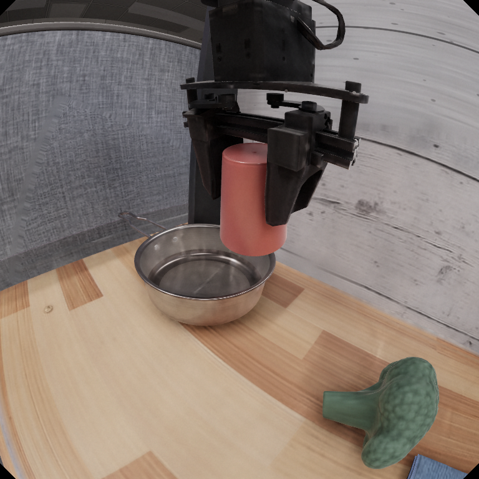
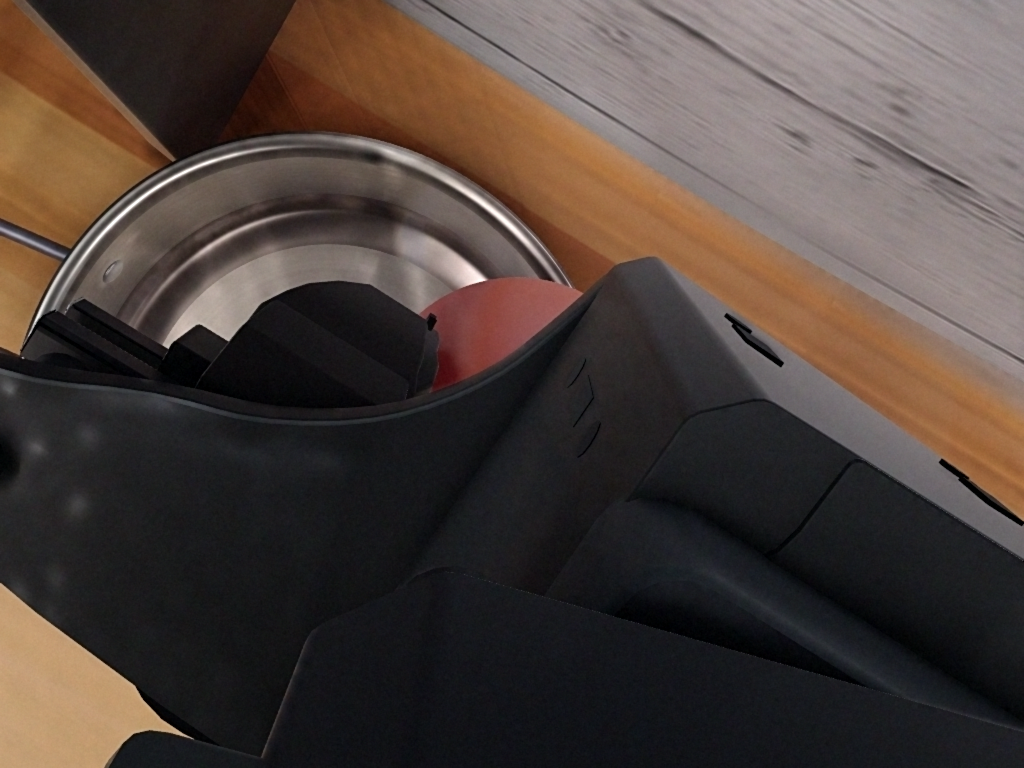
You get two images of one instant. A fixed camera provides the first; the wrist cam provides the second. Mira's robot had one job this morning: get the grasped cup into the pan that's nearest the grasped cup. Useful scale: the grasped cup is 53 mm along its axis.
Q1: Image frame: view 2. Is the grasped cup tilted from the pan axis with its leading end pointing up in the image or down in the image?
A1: up
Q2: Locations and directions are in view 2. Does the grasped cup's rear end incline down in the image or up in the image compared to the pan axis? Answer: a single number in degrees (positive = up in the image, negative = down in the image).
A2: -15
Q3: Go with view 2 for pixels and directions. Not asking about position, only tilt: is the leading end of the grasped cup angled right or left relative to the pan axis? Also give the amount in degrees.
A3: 3° right
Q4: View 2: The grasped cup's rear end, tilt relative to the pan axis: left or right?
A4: left
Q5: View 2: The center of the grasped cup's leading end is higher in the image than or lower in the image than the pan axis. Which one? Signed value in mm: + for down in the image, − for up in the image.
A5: -1.3
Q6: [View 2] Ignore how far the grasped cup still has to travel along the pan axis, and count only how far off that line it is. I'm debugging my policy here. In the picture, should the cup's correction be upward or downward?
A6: Downward
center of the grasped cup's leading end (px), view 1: [253, 232]
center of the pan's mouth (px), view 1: [204, 252]
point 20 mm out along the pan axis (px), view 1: [205, 226]
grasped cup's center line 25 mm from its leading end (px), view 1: [254, 198]
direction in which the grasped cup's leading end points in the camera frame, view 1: [0.02, 0.75, 0.66]
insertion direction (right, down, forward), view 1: [-0.08, 0.89, 0.45]
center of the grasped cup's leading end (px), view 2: [516, 419]
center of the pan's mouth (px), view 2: [314, 428]
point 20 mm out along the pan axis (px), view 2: [300, 428]
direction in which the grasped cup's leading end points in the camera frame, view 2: [0.00, -0.23, 0.97]
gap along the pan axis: 19.6 mm
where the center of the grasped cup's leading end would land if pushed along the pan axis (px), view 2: [508, 420]
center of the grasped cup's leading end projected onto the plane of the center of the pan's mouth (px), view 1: [250, 259]
